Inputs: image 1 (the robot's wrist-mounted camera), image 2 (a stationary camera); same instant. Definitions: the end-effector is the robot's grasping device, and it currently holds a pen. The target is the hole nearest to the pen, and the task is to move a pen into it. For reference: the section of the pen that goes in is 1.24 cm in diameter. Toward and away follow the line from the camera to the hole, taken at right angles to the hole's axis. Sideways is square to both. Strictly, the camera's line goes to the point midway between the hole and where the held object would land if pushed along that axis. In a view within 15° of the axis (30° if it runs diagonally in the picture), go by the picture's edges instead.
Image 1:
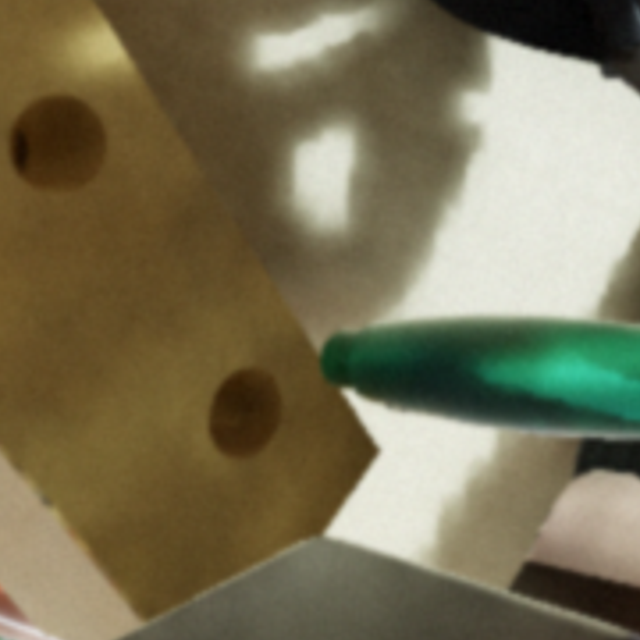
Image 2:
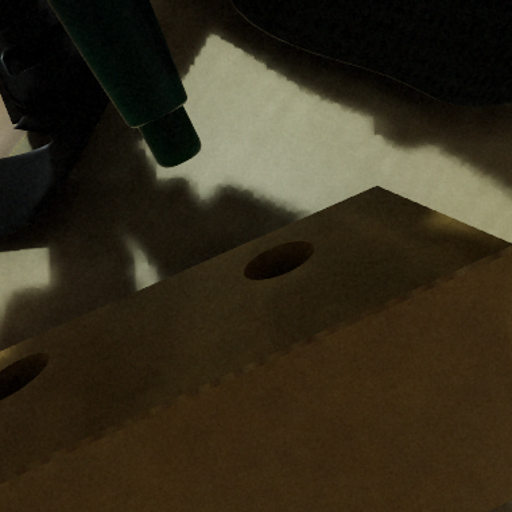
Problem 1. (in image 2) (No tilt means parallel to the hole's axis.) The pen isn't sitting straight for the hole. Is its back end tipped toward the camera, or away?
Toward
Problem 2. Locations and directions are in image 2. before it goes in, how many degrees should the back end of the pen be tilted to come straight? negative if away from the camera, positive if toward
-2°
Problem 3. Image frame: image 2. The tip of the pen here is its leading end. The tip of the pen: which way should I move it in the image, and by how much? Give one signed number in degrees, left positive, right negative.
3°
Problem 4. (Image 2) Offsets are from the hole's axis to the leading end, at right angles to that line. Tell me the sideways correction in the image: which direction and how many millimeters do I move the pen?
Right, 8.2 mm
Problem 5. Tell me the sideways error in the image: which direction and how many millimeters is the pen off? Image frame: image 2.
Left, 8.2 mm
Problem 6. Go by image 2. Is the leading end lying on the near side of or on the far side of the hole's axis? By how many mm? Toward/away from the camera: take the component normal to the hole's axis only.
4.6 mm to the far side
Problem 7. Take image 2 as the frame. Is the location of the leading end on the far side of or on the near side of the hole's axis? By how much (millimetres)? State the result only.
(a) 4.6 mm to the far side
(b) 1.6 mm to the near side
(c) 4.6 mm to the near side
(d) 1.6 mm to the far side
a
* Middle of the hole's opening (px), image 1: [246, 413]
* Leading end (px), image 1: [337, 358]
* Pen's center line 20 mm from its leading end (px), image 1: [438, 365]
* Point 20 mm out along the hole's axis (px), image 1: [337, 426]
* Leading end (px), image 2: [183, 160]
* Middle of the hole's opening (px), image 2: [278, 259]
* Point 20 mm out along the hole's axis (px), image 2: [234, 151]
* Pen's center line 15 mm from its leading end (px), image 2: [135, 68]
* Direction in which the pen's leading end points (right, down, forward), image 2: [0.39, 0.80, 0.46]
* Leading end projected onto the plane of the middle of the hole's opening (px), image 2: [233, 268]
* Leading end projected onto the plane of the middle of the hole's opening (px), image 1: [241, 349]
